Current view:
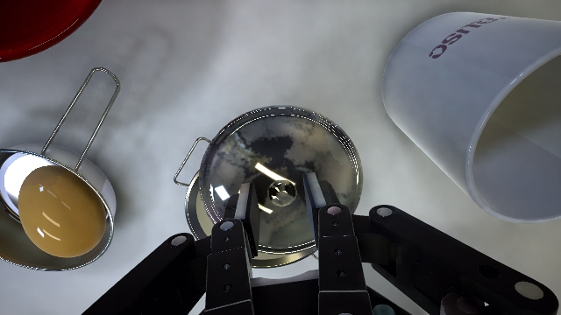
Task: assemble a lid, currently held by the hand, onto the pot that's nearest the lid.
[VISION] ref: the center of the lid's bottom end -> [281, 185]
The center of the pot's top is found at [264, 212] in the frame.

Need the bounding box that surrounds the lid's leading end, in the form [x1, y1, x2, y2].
[199, 104, 361, 253]
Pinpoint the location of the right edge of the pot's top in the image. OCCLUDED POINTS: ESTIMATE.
[342, 207]
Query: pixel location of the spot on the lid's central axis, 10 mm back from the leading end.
[282, 193]
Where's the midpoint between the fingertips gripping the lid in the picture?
[280, 192]
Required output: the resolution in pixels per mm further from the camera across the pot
1.3
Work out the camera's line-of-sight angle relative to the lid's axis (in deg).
25.8
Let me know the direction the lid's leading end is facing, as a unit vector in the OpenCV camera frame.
[-0.04, -0.35, 0.94]
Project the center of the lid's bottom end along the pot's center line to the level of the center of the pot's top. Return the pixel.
[280, 175]
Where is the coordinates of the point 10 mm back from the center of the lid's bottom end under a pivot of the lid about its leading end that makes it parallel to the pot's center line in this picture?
[282, 196]
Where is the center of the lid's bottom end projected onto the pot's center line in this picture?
[264, 223]
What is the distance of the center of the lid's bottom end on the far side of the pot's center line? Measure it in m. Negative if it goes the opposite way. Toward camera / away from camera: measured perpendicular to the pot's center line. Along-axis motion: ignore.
-0.0264
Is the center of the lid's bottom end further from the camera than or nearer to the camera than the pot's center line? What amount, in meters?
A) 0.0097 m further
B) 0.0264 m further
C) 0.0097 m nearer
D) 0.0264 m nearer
D
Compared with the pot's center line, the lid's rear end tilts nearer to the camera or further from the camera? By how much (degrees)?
7.7° nearer
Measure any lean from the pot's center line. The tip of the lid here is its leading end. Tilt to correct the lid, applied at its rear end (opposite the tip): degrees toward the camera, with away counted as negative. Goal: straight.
-7.7°
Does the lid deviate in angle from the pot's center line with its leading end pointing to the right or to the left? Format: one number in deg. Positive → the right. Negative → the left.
0.6
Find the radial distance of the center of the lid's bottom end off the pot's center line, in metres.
0.0285
